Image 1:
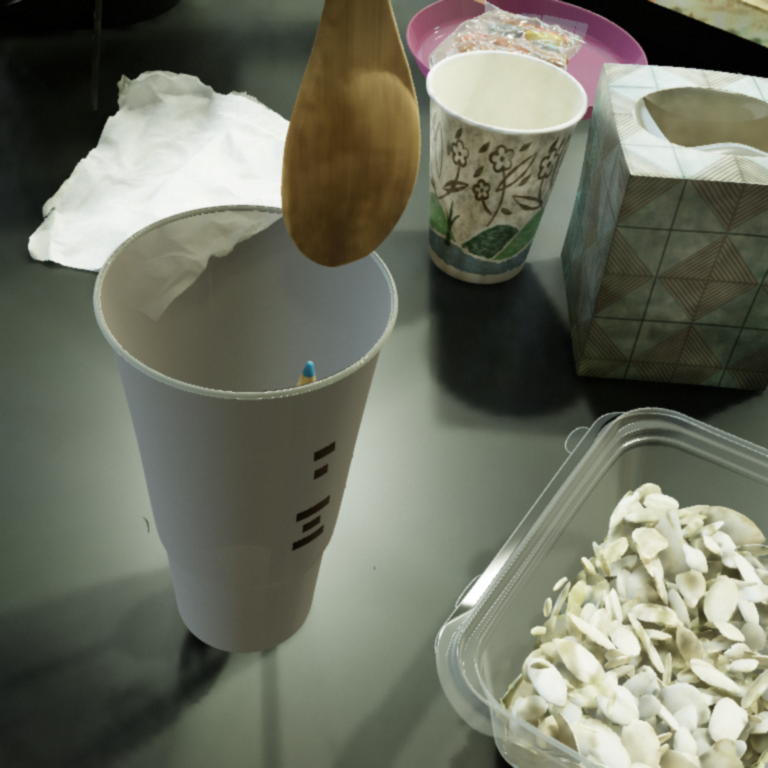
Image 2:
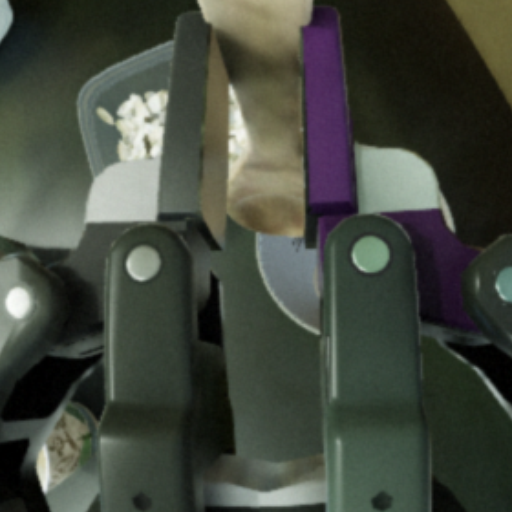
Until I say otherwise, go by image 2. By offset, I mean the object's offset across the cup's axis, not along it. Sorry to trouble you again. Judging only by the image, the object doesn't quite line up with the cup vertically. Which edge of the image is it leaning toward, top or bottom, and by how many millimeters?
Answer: Top, 4.7 mm
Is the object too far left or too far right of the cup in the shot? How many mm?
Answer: Left, 35.2 mm
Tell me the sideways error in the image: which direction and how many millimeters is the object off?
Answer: Left, 35.2 mm
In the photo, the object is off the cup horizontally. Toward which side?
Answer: The left side
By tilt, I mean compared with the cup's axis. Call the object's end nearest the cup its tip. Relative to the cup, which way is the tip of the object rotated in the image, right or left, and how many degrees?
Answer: Left, 4 degrees
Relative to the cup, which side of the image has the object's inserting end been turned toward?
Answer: Left
